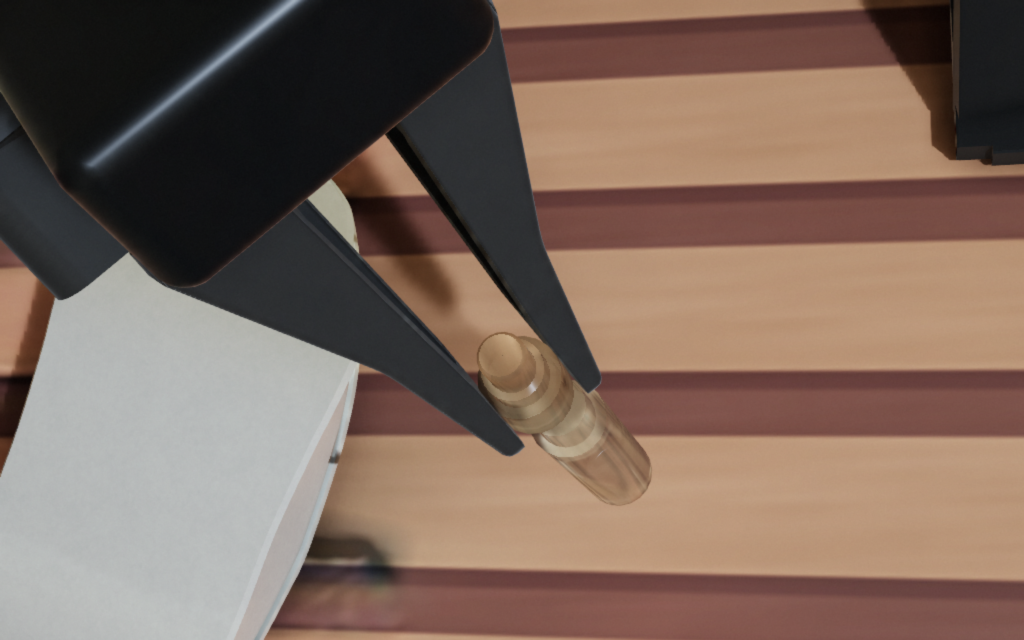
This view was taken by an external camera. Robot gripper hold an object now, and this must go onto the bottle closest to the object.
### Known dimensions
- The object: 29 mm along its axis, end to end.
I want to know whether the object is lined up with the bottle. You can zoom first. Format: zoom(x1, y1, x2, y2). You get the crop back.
zoom(460, 310, 630, 480)
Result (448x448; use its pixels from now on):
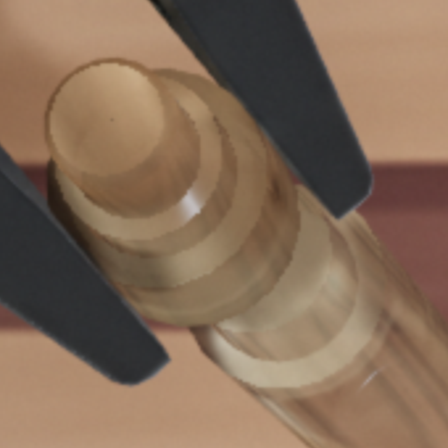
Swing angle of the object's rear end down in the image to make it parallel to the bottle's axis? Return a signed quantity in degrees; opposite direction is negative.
0
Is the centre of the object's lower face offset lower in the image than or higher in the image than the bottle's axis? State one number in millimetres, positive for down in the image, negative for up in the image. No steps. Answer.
-1.9
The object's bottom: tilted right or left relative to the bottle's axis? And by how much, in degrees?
left, 1 degree
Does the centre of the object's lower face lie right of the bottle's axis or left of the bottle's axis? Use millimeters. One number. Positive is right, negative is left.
-3.4
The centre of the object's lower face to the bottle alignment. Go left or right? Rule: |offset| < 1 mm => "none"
right
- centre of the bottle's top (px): (251, 253)
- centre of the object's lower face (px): (193, 220)
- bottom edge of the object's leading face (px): (193, 327)
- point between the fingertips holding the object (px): (232, 262)
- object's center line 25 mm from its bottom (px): (120, 133)
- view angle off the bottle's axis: 16 degrees
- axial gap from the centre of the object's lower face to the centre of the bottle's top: 2.0 mm
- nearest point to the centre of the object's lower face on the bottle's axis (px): (245, 246)
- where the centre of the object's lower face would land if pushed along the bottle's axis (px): (199, 226)
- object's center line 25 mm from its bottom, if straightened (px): (110, 131)
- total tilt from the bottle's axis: 1 degree
